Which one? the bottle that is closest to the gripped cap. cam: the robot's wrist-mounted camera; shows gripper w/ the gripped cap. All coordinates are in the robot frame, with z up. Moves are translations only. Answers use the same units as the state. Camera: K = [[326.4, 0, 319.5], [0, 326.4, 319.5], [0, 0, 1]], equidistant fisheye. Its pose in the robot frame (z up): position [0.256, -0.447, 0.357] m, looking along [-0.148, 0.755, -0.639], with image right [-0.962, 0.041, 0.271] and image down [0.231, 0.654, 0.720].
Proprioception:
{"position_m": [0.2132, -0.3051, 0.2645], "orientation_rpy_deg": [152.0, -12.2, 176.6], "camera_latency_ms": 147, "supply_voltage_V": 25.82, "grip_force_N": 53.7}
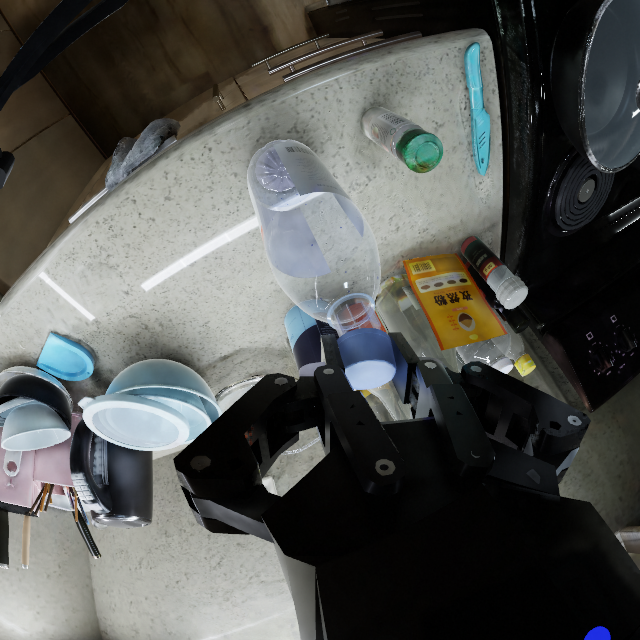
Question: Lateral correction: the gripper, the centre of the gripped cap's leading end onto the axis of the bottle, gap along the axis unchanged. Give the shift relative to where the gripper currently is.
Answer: [-0.0050, 0.0087, 0.0000]
